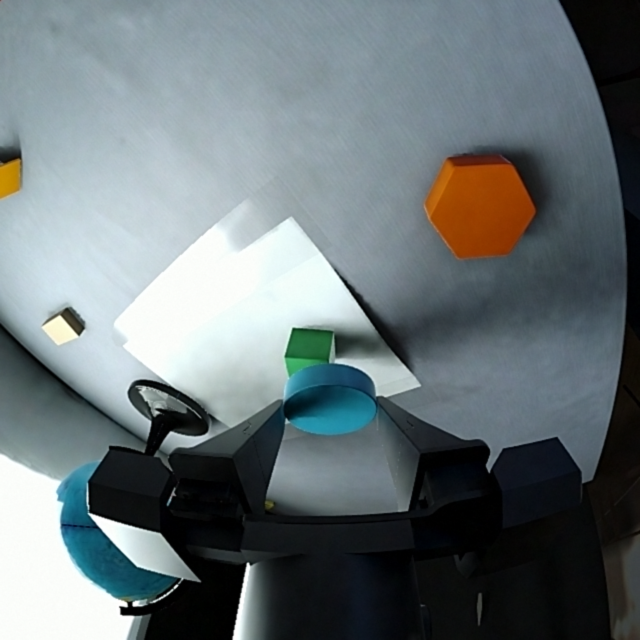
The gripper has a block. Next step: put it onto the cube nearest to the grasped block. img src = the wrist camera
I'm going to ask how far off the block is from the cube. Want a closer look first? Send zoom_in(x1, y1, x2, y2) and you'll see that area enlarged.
zoom_in(270, 310, 420, 460)
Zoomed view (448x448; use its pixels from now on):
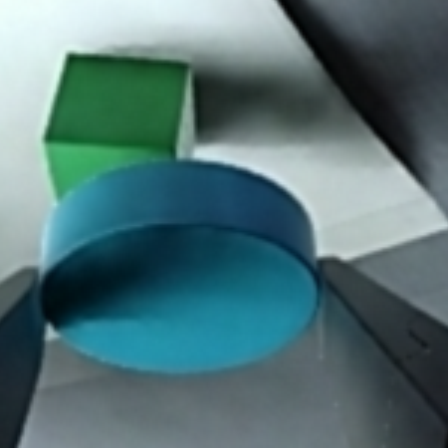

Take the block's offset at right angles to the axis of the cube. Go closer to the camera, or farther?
Farther.

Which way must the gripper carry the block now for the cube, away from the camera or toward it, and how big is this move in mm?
Away from the camera, 4 mm.

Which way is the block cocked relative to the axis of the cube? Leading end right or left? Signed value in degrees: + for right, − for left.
-6.8

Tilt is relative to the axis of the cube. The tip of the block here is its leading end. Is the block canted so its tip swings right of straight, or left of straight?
Left

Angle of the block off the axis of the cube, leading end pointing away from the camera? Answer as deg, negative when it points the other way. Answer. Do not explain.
2.0

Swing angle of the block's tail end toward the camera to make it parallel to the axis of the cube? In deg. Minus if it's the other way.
-2.0

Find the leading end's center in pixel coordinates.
[179, 244]

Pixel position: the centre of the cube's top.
[113, 189]

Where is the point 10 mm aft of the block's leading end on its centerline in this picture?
[179, 287]

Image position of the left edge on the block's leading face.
[43, 233]

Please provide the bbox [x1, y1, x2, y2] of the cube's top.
[38, 141, 183, 233]

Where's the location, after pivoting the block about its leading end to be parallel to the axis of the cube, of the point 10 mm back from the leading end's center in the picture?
[172, 288]

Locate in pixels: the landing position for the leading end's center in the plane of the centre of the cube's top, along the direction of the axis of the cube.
[187, 189]
